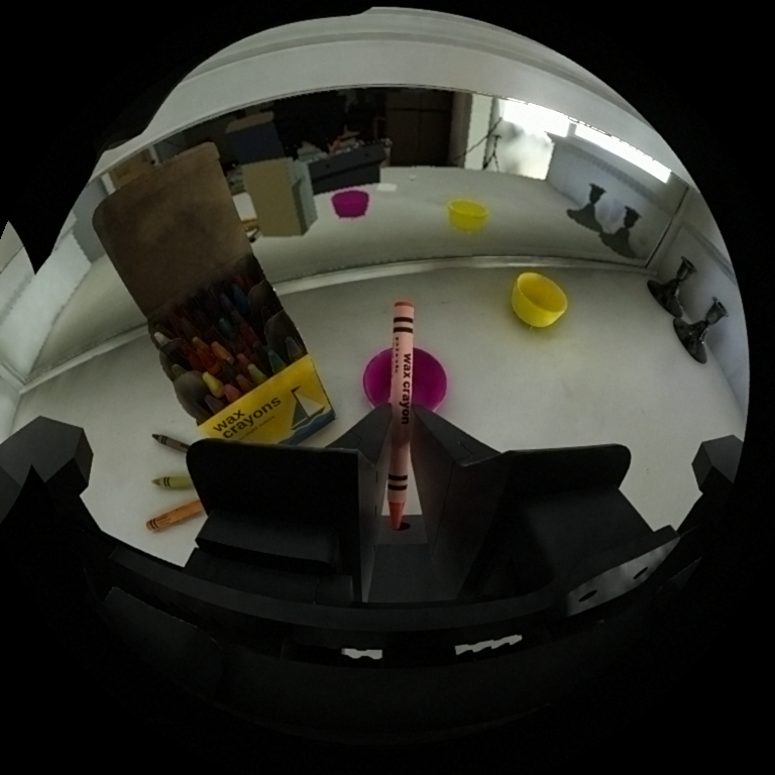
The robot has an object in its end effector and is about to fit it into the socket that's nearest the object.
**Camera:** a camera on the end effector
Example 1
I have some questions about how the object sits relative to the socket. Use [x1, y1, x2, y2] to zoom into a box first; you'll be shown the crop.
[330, 450, 450, 570]
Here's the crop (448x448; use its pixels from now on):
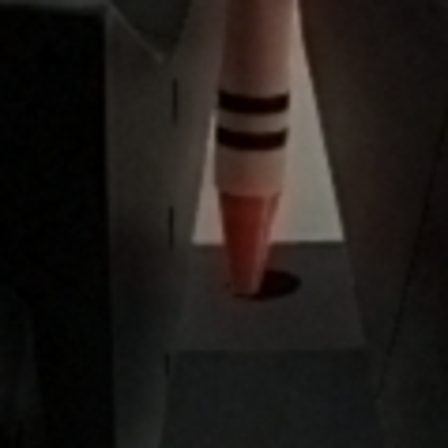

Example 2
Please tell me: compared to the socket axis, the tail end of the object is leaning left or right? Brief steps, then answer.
Leading end at (244, 291)
30 mm back along its center line: (255, 36)
If it were straight, that would be at (229, 36)
The difference has a component of 26.5 px right
At about 9.48 px/mm, that's 26.5 / 9.48 = 2.8 mm
Its tail end leans asin(2.8 / 30) = 5° that way, so its leading end points left
So: Right

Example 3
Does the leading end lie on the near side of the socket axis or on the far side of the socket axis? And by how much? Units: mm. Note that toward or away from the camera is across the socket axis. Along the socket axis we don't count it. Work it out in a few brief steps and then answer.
Leading end at (244, 291), socket at (264, 284)
Gap along the axis ≈ 5.2 mm
Pushed straight in, it lands at (246, 330)
Its miss has a component of 45.2 px to the near side
Scale that way ≈ 3.63 px/mm
Offset = 45.2 / 3.63 = 12.5 mm
So: Near side, 12.5 mm

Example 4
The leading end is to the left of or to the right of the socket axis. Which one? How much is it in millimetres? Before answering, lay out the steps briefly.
Leading end at (244, 291), socket at (264, 284)
Gap along the axis ≈ 5.2 mm
Pushed straight in, it lands at (246, 330)
Its miss has a component of 20.0 px left
Scale that way ≈ 8.47 px/mm
Offset = 20.0 / 8.47 = 2.4 mm
So: Left, 2.4 mm

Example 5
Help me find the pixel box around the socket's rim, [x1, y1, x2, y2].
[226, 269, 301, 300]

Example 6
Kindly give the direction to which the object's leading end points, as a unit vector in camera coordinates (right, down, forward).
[-0.04, 1.00, -0.03]
